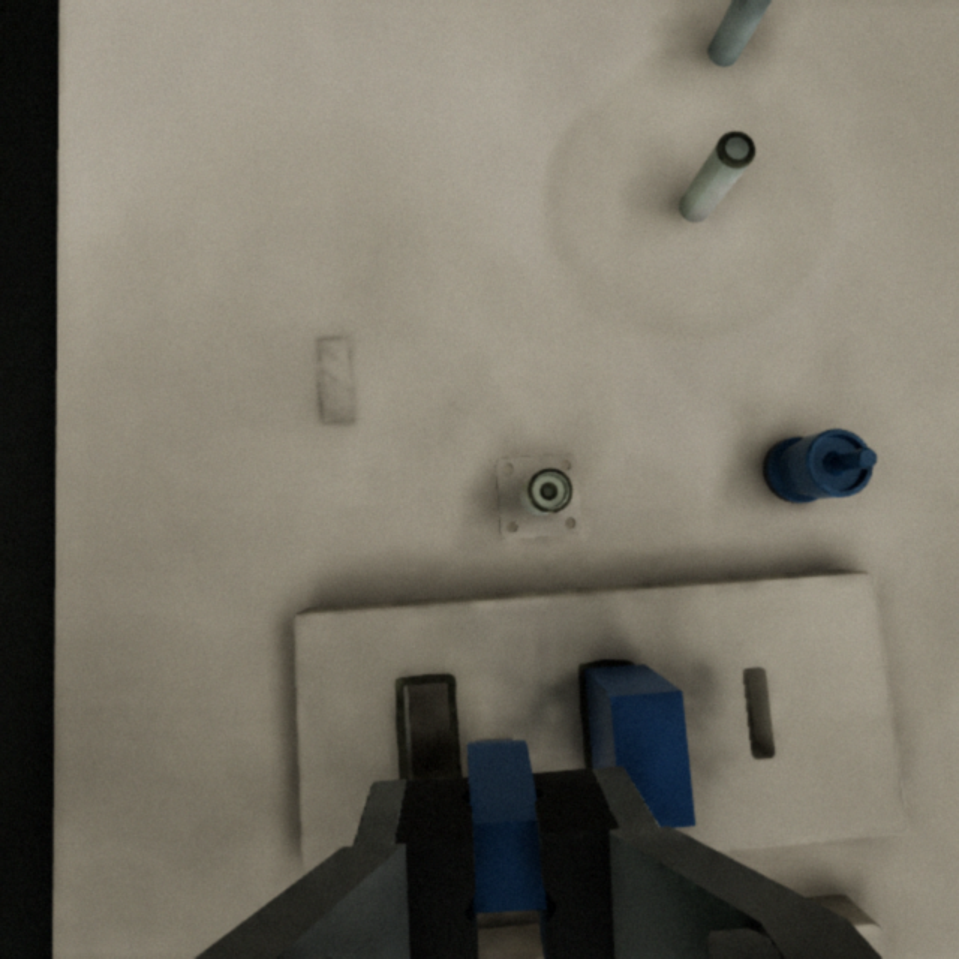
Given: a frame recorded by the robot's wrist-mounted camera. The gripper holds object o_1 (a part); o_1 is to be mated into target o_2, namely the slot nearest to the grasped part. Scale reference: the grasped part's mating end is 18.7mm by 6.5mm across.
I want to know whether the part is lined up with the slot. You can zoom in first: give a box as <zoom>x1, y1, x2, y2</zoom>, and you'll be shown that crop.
<zoom>330, 569, 720, 959</zoom>
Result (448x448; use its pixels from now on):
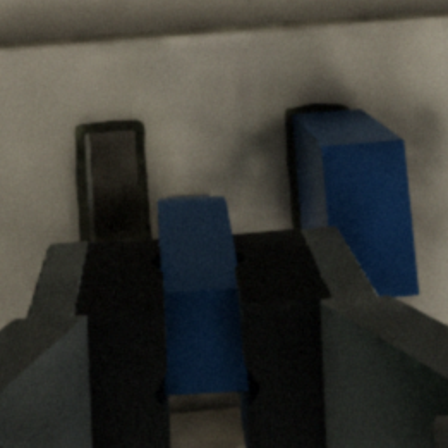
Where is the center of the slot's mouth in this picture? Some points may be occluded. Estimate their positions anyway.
[113, 195]
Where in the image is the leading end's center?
[191, 262]
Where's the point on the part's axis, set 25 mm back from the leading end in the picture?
[203, 334]
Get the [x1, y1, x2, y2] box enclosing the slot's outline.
[83, 129, 142, 262]
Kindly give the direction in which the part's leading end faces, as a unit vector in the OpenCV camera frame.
[-0.02, 0.25, 0.97]
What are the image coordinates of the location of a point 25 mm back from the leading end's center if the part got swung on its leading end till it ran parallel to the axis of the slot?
[207, 373]
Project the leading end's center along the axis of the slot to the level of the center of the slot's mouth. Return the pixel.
[187, 233]
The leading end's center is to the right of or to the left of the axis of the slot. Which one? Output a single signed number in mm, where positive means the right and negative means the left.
+12.3
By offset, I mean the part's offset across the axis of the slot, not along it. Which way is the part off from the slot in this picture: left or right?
right
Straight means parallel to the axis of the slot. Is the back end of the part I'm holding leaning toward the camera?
Yes.
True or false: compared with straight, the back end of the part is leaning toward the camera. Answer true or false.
true
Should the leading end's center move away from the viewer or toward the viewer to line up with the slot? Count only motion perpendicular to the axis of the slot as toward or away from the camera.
toward
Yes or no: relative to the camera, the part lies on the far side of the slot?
Yes
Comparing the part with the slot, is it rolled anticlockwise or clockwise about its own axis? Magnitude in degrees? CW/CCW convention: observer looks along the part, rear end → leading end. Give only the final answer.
clockwise, 2 degrees
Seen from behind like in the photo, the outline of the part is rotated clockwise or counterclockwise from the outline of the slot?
clockwise
